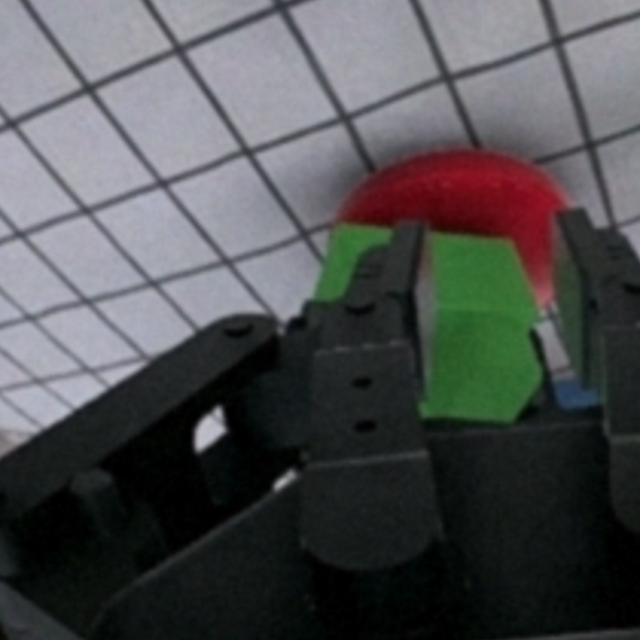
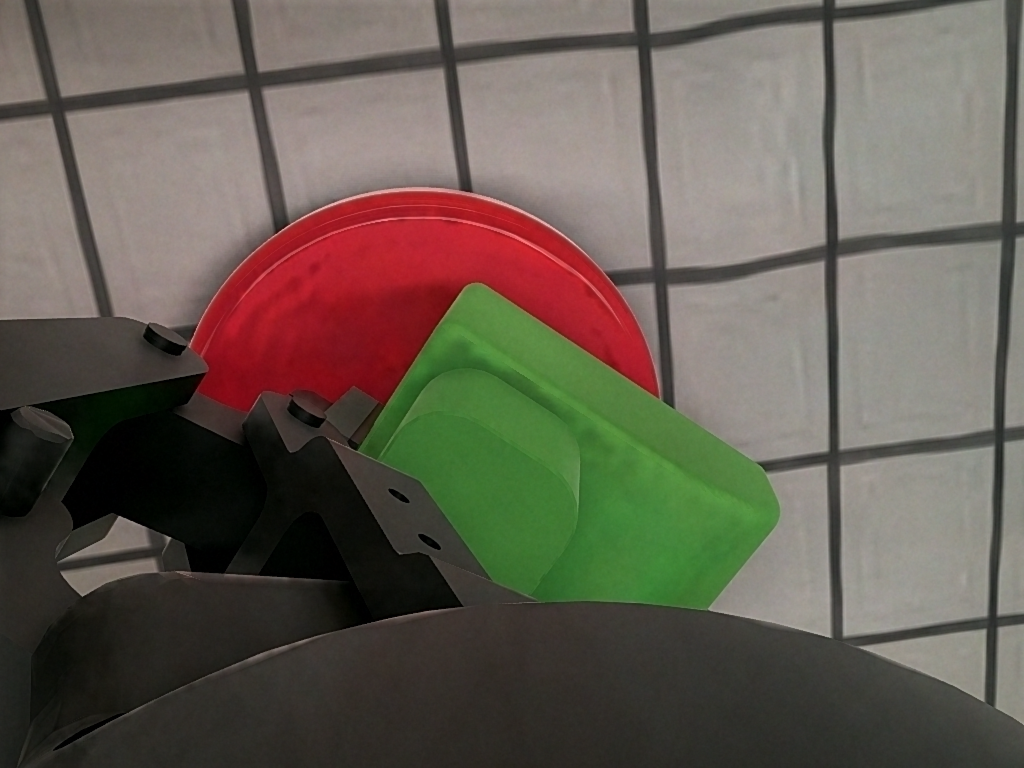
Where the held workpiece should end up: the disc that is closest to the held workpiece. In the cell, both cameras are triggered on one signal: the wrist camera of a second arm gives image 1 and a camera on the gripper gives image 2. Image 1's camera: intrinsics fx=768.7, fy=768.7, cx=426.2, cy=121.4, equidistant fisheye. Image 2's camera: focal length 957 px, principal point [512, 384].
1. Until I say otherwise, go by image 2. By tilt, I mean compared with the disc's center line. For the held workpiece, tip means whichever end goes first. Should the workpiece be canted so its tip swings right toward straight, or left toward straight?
Left

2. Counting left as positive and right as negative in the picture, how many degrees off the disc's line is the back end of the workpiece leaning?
8°

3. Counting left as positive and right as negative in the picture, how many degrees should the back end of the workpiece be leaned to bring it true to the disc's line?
-8°

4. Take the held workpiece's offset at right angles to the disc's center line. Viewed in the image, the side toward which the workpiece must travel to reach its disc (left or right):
Left

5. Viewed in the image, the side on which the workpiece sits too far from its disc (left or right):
Right

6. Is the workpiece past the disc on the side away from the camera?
Yes

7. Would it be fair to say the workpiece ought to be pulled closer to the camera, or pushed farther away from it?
pulled

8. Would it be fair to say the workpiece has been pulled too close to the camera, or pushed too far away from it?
pushed
